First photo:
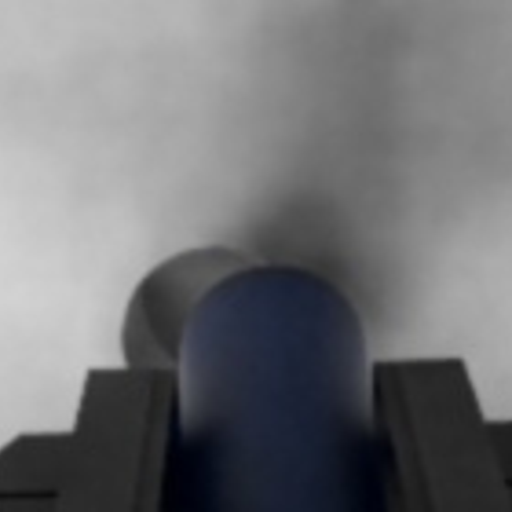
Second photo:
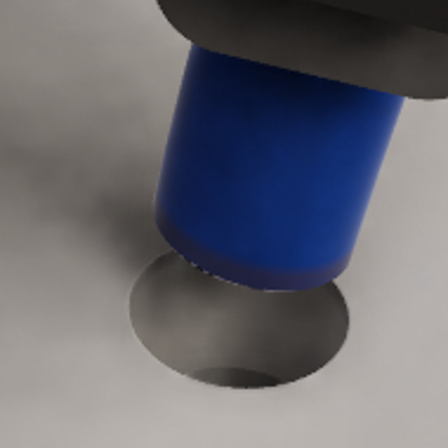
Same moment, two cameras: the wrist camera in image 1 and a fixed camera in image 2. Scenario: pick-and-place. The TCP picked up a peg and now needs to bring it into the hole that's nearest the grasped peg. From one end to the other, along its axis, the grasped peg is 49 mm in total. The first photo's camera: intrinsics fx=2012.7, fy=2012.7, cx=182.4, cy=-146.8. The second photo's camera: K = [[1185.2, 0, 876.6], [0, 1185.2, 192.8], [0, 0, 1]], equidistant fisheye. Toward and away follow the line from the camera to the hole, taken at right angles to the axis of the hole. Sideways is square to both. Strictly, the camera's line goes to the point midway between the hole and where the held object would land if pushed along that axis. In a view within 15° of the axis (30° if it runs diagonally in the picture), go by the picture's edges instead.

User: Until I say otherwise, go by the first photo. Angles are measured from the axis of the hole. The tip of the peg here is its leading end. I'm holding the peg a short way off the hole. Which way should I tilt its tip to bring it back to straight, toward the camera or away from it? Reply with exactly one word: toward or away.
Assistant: away

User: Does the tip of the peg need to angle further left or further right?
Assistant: Further right

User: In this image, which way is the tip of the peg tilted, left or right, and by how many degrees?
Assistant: Left, 6 degrees

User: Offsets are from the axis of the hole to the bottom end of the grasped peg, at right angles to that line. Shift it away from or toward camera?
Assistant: Away

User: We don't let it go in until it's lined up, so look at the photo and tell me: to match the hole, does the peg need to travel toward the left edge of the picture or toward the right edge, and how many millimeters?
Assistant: Toward the left edge, 5.1 mm

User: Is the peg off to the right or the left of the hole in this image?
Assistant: The right
